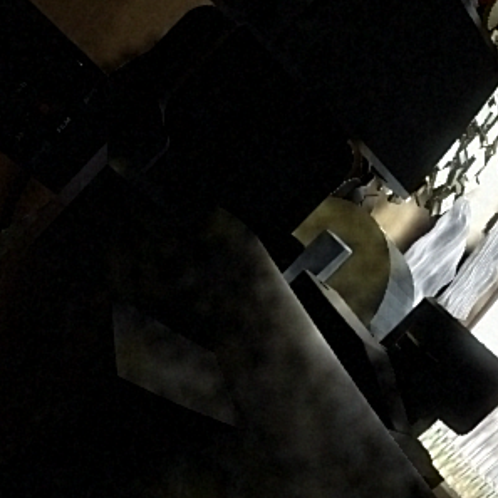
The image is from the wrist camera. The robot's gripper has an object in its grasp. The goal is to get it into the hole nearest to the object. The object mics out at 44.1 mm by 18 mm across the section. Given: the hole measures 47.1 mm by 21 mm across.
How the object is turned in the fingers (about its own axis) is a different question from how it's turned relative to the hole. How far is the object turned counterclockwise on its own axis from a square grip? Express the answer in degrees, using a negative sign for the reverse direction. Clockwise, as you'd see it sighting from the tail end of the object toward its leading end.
5
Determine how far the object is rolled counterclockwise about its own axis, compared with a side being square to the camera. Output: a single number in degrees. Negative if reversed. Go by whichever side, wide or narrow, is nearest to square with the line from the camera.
-11
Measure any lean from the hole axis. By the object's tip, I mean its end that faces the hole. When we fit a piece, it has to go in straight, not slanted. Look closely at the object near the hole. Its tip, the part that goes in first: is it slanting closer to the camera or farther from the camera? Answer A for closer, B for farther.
A
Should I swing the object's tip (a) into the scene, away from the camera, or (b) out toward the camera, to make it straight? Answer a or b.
a
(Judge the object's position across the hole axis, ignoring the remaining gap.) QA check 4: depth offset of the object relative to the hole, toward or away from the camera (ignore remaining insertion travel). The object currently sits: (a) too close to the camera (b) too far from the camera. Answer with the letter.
b
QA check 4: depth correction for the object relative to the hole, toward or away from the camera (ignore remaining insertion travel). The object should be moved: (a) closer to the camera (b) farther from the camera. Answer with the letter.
a
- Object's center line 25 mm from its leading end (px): (233, 250)
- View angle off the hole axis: 33°
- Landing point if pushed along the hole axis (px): (271, 276)
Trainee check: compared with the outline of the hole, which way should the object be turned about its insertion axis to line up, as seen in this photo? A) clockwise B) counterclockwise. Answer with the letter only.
A
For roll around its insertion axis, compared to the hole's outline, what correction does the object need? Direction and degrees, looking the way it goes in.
Clockwise 5°
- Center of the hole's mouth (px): (302, 274)
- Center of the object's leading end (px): (267, 273)
